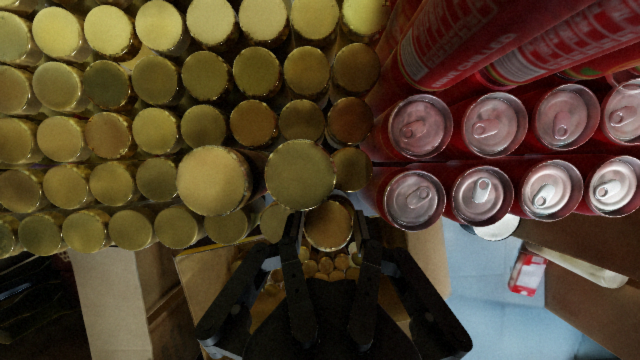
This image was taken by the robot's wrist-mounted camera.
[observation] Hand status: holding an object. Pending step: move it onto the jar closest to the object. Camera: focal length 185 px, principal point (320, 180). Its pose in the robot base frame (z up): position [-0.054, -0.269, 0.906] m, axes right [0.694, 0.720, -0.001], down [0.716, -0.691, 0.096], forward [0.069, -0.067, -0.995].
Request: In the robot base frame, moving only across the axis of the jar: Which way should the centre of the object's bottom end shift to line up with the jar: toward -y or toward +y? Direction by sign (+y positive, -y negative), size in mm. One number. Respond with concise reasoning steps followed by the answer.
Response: Move to the right ≈ 10.5 mm, along [0.54, 0.84, 0.00]
Move away from the viewer ≈ 0.8 mm, along [0.84, -0.54, 0.00]
y: 10.5 × 0.84 + 0.8 × -0.54 = 8.4 mm
So: 8.4
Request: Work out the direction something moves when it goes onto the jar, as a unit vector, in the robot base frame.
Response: [0.00, 0.00, -1.00]
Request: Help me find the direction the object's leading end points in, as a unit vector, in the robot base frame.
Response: [0.37, -0.35, -0.86]
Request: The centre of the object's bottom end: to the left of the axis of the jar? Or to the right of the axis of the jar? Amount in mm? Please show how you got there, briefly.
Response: Leading end at (327, 225), jar at (336, 220)
Gap along the axis ≈ 13.3 mm
Pushed straight on, it lands at (327, 221)
Its miss has a component of 9.4 px to the left
Scale that way ≈ 0.89 px/mm
Offset = 9.4 / 0.89 = 10.6 mm
So: Left, 10.6 mm
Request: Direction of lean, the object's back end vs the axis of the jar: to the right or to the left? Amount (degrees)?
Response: Right, 6°
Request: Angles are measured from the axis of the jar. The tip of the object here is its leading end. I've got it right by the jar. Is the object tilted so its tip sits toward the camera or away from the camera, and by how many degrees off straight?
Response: Tip away from the camera, 30°
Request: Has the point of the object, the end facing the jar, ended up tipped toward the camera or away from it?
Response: Away from it
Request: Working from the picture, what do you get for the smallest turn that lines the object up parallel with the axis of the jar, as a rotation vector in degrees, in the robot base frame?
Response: [21, 22, 0]
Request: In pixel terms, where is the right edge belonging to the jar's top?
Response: (355, 216)
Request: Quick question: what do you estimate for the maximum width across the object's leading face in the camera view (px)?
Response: 49 px
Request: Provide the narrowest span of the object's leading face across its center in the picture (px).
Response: 48 px
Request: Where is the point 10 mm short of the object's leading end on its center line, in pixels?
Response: (328, 223)
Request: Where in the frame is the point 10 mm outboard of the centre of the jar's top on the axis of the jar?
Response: (337, 223)
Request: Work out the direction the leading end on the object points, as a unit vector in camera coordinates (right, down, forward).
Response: [0.00, 0.42, 0.91]
